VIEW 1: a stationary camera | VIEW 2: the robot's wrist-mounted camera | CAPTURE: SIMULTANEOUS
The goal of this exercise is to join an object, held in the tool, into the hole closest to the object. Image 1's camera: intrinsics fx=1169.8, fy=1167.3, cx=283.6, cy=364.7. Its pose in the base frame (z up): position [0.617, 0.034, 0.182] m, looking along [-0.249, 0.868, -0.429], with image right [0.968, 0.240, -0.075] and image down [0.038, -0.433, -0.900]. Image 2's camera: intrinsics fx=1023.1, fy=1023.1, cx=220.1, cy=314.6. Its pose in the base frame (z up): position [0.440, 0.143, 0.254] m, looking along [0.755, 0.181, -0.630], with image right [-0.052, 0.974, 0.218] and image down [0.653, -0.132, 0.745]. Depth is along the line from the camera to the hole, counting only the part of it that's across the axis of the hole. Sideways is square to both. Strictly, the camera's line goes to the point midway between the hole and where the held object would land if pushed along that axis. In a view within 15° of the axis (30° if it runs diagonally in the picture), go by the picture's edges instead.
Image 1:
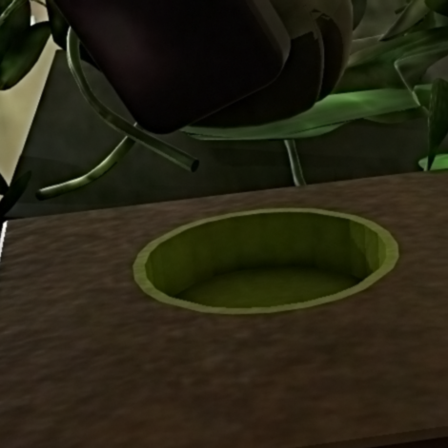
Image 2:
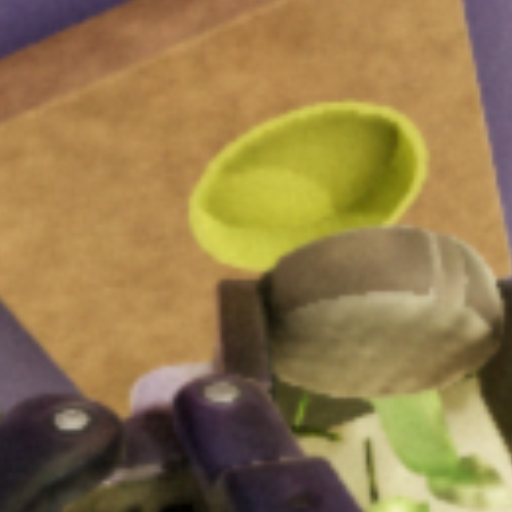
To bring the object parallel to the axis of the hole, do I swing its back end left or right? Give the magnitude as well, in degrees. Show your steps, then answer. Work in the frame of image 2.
Leading end at (368, 278)
10 mm back along its center line: (373, 328)
If it were straight, that would be at (387, 323)
The difference has a component of 14.8 px left
At about 6.2 px/mm, that's 14.8 / 6.2 = 2.4 mm
Its back end leans asin(2.4 / 10) = 14° that way, so its leading end points right
Answer: right, 14°
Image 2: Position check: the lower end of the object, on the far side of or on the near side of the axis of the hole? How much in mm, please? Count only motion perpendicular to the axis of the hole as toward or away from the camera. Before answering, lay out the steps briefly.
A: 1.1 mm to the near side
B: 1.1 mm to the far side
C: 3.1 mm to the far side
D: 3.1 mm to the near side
Image 2: leading end at (368, 278), hole at (309, 193)
Image 1: leading end at (226, 79), hole at (265, 255)
Let g be the gap along the axis, d the offset away from image 2's camera, and s the offset to the right in image 2
s ≈ 3.8 mm
In image 2 it looks 17.1 mm out along the axis: 0.72 g + 0.69 d - 0.01 s = 17.1
In image 1 it looks -3.5 mm across the axis (right is positive): 0.99 d - 0.12 s = -3.5
Solving: g = 26.7 mm, d = -3.1 mm
Answer: D
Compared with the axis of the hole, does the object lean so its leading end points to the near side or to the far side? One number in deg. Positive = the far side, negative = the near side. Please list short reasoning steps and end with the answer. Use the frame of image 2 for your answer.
Leading end at (368, 278)
10 mm back along its center line: (373, 328)
If it were straight, that would be at (387, 323)
The difference has a component of 1.7 px to the far side
At about 3.58 px/mm, that's 1.7 / 3.58 = 0.5 mm
Its back end leans asin(0.5 / 10) = 3° that way, so its leading end points to the near side
Answer: -3
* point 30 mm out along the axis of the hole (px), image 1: (248, 58)
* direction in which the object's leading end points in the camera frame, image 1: [-0.01, 0.78, 0.62]
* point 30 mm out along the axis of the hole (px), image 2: (357, 312)
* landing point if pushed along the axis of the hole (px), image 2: (323, 174)
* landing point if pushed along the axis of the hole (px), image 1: (242, 249)
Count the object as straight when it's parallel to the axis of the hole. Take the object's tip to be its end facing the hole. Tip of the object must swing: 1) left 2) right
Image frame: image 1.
2
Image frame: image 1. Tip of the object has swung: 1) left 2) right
1
